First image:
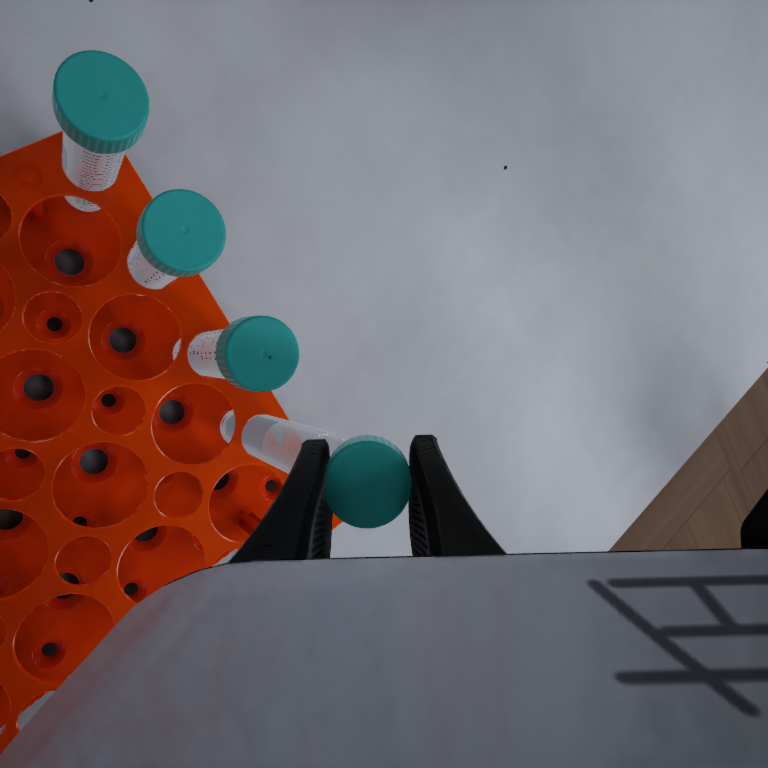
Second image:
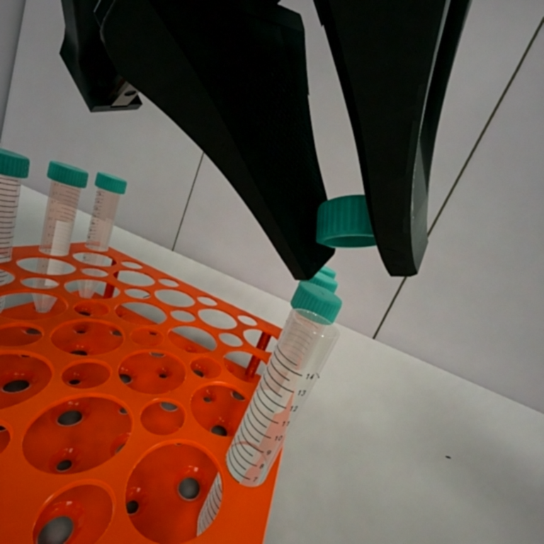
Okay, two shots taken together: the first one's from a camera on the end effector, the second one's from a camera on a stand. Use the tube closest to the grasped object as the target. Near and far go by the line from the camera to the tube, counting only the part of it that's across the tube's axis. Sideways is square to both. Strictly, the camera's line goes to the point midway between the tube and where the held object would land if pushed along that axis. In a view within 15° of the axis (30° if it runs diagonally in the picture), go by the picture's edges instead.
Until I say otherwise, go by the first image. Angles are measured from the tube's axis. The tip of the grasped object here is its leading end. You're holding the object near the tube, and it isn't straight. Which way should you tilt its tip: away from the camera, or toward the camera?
toward

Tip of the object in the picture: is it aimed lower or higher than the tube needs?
higher

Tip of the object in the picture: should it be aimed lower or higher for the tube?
lower

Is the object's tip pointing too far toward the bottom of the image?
No
